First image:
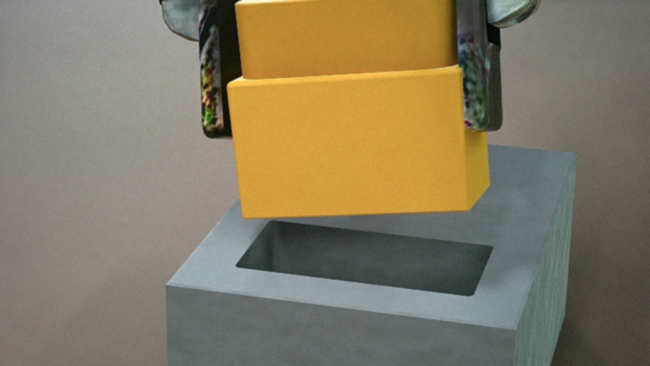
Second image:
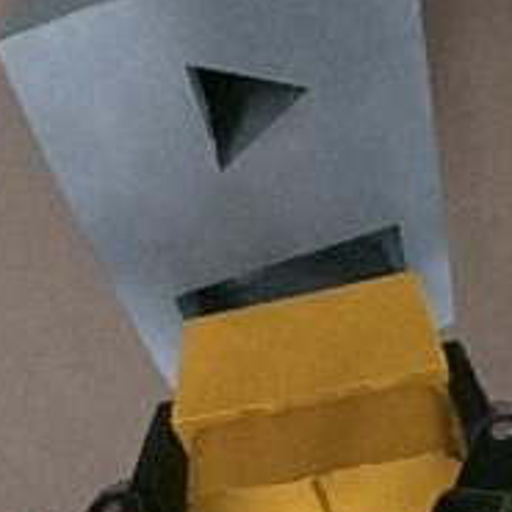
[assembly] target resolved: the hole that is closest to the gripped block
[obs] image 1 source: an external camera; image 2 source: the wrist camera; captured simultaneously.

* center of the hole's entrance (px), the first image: (366, 256)
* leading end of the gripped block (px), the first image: (367, 202)
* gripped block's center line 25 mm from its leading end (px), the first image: (359, 111)
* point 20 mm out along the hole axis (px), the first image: (367, 188)
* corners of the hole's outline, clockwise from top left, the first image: (269, 219), (494, 246), (472, 296), (233, 267)
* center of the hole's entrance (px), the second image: (299, 303)
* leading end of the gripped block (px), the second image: (312, 341)
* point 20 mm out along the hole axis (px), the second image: (316, 353)
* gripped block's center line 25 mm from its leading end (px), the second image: (318, 407)
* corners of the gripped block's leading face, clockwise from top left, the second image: (184, 319), (416, 269), (431, 358), (221, 403)
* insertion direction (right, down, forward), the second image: [-0.33, -0.60, 0.73]
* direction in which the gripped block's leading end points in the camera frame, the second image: [-0.16, -0.52, 0.84]
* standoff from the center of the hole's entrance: 15.8 mm
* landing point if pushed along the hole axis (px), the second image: (299, 302)
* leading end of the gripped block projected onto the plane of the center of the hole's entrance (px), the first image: (366, 255)

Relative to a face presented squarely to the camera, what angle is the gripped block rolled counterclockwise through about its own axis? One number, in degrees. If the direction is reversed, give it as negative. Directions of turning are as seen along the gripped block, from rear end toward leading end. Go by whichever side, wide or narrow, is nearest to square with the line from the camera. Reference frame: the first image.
-15.3

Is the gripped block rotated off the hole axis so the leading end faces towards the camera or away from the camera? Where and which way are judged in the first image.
towards

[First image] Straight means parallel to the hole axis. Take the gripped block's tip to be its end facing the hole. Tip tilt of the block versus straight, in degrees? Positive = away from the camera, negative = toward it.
-10.3°

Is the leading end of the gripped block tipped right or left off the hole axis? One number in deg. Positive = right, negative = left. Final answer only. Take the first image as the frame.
+6.7

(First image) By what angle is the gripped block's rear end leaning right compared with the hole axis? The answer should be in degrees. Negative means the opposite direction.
-6.7

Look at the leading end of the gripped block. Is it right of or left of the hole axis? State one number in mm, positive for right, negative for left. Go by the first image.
0.0

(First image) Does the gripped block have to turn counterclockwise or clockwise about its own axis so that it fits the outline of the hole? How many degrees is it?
counterclockwise, 0.4°

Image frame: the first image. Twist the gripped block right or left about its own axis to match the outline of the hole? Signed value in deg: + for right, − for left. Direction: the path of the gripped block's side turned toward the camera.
+0.4

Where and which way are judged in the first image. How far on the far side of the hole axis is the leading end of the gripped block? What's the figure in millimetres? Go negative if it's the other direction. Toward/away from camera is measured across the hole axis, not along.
+0.5

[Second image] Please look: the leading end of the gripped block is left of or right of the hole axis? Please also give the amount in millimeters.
left, 0.1 mm
